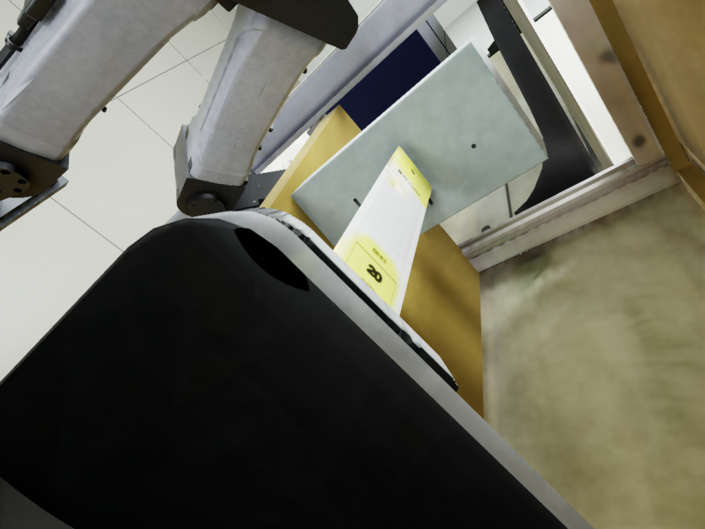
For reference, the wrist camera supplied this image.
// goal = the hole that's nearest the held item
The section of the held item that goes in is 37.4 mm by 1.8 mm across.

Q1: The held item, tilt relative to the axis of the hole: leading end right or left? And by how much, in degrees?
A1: left, 1°
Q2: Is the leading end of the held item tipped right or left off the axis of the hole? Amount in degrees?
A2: left, 1°
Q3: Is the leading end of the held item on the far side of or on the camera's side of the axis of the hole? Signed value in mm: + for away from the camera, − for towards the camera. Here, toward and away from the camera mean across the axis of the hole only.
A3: -14
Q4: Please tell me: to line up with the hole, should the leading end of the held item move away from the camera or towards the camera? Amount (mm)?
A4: away, 14 mm
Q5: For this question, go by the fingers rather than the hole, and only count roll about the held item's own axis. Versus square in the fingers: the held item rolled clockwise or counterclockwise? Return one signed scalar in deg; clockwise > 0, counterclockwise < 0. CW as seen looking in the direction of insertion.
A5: 4
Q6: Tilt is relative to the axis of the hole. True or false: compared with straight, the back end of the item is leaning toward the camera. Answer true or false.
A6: true
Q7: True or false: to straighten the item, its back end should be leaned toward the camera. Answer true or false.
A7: false
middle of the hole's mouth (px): (417, 184)
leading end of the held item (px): (415, 167)
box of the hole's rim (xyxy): [399, 163, 433, 205]
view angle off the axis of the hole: 25°
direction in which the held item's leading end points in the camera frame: [0.25, -0.50, 0.83]
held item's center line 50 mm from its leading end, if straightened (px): (402, 197)
